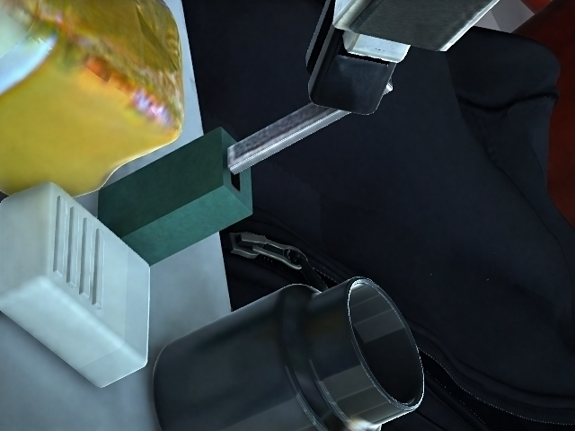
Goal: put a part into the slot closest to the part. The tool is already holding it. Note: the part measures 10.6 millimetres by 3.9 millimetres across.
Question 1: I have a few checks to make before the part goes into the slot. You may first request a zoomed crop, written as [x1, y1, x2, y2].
[170, 90, 330, 250]
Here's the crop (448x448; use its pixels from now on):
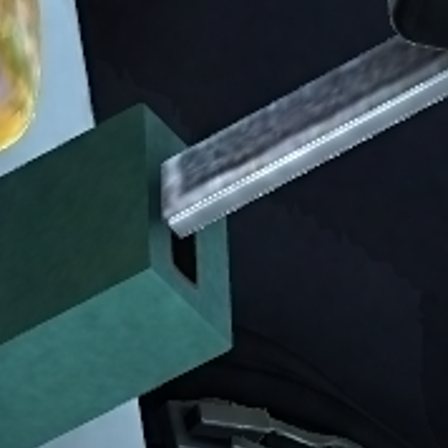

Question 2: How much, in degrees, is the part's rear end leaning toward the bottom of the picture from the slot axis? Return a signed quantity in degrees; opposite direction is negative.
-1

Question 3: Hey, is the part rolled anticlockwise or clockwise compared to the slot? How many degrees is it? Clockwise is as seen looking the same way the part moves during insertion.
4° clockwise

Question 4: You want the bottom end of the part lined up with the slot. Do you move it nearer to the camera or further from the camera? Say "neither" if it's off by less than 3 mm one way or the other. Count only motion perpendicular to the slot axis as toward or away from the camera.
neither

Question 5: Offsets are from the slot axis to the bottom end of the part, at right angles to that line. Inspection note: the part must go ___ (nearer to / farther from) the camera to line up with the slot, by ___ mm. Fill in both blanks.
Farther from, 2 mm

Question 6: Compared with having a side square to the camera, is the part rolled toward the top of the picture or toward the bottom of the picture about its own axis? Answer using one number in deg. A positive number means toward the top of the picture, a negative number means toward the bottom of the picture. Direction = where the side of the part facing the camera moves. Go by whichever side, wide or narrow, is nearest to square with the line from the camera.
-35
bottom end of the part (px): (168, 202)
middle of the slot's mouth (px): (183, 239)
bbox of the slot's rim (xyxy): [169, 190, 197, 288]
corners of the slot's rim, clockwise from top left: (169, 190), (194, 214), (197, 288), (172, 264)
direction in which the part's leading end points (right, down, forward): [-0.84, 0.44, 0.33]
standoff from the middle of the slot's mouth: 1 mm
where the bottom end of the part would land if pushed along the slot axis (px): (159, 207)
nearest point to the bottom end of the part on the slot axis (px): (192, 234)
